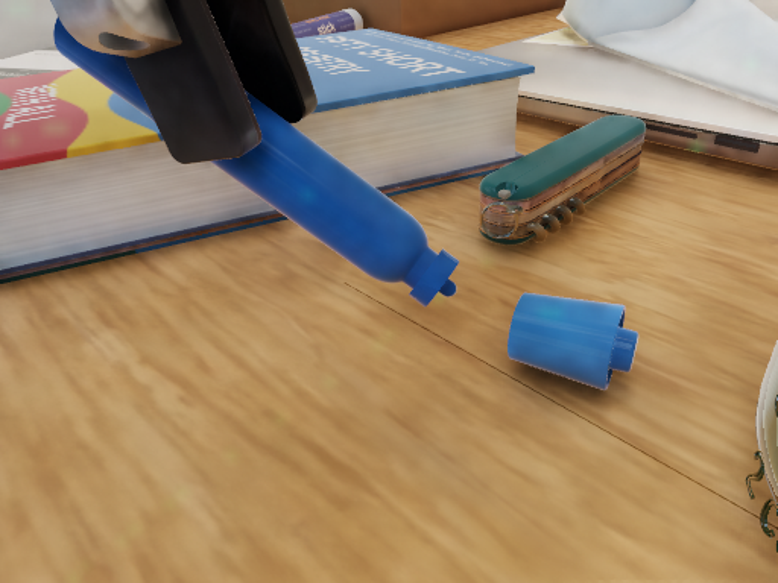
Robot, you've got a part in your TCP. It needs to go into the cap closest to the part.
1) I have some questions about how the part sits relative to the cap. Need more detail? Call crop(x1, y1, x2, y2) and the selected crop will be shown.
crop(320, 140, 590, 410)
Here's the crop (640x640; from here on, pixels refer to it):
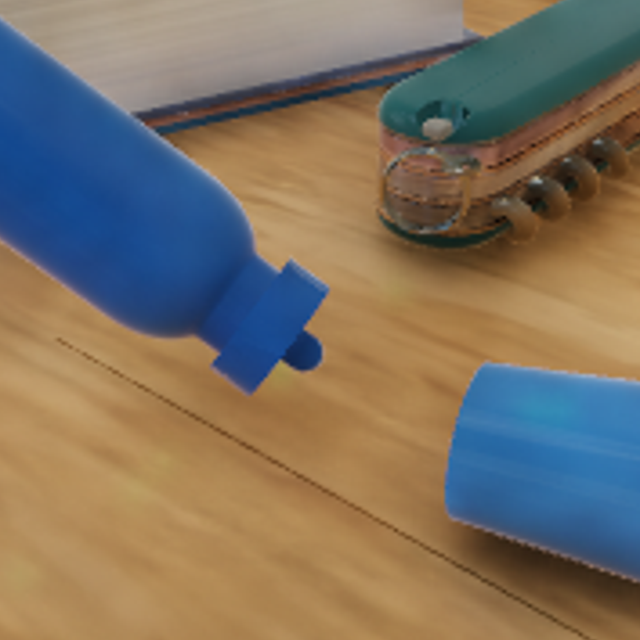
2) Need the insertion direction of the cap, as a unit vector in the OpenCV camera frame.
[0.89, 0.20, -0.40]
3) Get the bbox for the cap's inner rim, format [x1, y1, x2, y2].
[445, 368, 490, 513]
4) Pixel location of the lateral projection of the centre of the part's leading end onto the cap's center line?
(328, 408)
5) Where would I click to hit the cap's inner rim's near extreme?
(452, 438)
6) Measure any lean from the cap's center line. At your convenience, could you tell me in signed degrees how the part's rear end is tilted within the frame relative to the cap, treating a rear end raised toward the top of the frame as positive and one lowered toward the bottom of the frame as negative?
+24°
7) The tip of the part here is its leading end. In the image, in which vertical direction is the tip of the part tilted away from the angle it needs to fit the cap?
Down
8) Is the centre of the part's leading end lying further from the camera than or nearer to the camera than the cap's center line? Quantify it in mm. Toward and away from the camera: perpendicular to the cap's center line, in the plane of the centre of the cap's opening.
5.7 mm nearer
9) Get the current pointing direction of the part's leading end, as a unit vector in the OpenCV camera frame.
[0.80, 0.59, -0.02]
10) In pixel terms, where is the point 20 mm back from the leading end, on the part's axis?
(150, 240)
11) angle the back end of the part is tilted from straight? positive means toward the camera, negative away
+22°
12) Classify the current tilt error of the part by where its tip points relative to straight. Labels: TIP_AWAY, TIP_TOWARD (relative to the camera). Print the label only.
TIP_AWAY
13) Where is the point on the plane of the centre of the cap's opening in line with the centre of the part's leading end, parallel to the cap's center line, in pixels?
(465, 395)
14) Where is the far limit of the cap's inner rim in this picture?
(483, 443)
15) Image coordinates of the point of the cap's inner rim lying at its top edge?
(485, 368)
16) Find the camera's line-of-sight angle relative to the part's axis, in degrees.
86
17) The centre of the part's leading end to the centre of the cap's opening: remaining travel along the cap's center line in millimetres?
14.1 mm
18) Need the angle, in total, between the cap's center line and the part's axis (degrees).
32
